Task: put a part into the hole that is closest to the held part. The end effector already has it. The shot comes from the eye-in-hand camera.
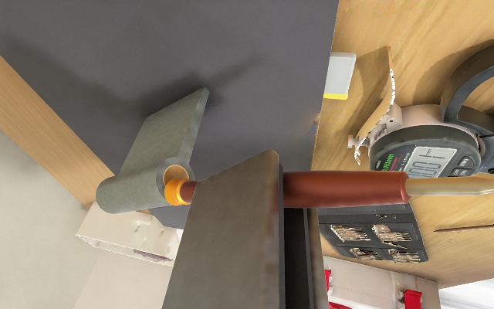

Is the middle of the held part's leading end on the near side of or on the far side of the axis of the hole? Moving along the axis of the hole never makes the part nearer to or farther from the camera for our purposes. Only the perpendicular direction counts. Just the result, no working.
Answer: near side
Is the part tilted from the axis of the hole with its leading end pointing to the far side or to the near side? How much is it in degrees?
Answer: far side, 6°
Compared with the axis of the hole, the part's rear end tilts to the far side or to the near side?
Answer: near side
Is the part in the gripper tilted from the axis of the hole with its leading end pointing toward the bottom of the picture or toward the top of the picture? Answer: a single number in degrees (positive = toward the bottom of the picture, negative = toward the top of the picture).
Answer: -5
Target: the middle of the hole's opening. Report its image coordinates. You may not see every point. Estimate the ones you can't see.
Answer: [176, 179]
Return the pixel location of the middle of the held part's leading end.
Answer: [175, 191]
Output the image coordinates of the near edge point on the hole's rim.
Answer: [164, 182]
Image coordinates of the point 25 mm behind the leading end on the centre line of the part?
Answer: [211, 191]
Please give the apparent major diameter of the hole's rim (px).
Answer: 29 px
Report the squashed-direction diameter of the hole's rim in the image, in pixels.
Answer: 24 px
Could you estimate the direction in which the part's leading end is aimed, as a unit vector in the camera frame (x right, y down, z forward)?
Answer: [-0.70, 0.10, 0.70]
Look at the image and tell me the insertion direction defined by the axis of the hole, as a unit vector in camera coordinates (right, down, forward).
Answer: [-0.76, 0.20, 0.62]
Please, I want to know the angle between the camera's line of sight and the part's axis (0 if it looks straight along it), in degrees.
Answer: 31°
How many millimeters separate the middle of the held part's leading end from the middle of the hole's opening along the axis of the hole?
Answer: 6.4 mm
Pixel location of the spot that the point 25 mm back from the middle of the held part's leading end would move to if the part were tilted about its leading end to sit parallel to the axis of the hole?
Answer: [215, 183]
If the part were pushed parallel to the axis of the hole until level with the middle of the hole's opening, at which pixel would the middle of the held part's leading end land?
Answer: [167, 193]
